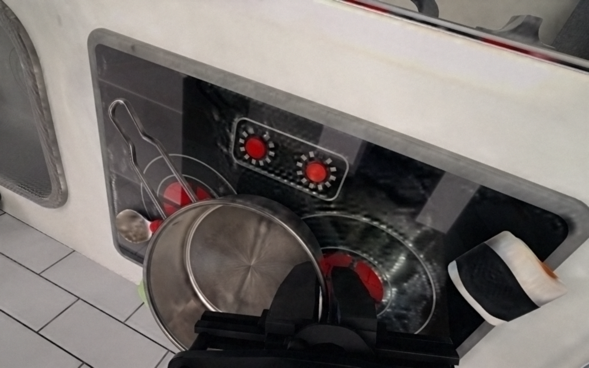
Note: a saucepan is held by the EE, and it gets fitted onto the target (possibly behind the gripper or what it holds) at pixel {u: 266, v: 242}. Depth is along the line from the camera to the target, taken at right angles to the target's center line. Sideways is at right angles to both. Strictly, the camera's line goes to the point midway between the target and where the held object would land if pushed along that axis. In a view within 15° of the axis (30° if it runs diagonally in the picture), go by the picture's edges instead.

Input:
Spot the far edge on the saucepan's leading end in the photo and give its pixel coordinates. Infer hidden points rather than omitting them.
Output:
(217, 312)

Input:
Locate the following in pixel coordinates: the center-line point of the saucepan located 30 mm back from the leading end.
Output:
(231, 293)

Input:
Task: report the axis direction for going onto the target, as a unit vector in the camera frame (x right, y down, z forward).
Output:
[0.36, -0.45, 0.82]

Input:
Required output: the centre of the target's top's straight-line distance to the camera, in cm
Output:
20.9 cm

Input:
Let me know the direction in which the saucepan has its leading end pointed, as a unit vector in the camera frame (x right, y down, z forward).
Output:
[0.19, -0.22, 0.96]

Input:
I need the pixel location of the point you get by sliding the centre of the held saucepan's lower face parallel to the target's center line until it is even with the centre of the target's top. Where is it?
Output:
(269, 240)

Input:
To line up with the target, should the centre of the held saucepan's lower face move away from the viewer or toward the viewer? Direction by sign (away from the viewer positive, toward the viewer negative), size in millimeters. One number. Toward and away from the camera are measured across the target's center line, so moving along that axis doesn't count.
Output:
3.4

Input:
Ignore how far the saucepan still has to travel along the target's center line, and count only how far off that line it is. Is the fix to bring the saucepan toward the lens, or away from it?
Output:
Away from the lens, 3.4 mm.

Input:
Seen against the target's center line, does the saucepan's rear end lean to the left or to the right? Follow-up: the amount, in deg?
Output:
Right, 0.6 degrees

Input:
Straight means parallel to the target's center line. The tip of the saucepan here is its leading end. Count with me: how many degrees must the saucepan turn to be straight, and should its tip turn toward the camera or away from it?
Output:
17.8 degrees, toward the camera.

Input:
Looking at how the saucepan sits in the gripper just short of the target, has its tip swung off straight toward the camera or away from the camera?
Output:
Its tip has swung 17.8° away from the camera.
